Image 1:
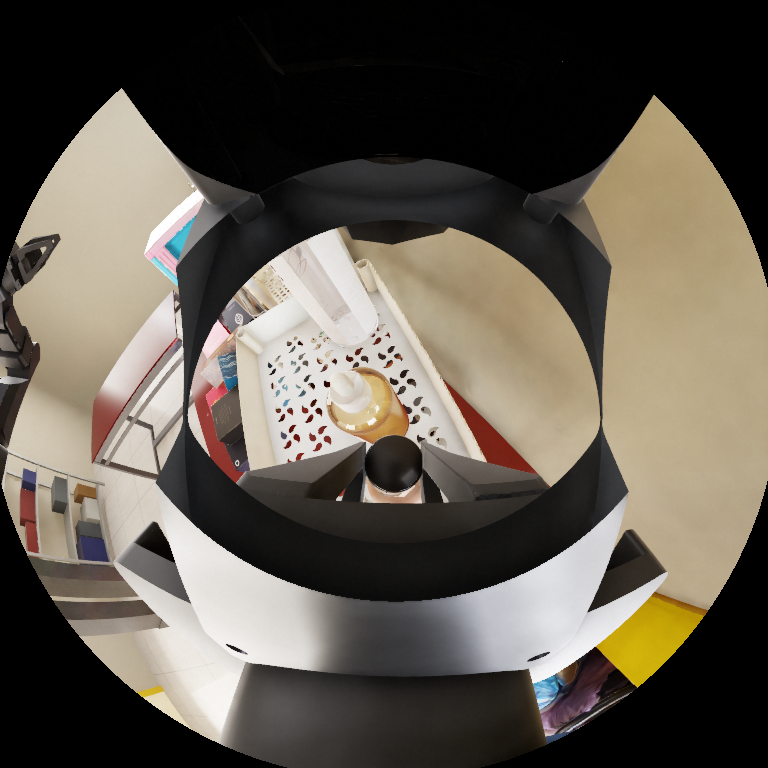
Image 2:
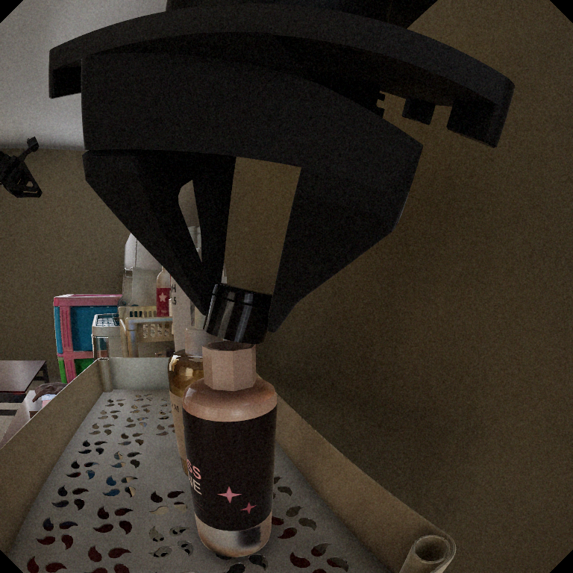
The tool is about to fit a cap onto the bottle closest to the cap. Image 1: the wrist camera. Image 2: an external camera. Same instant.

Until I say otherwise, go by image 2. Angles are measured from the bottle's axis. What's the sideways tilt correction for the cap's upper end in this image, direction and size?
Left, 12.4°
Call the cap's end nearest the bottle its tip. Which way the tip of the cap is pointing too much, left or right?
It points too much to the left.
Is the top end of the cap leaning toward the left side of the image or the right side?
Right side
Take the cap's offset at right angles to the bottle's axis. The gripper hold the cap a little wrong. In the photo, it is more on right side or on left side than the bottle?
Right side
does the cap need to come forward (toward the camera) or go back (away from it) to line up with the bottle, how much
forward, 3.4 mm
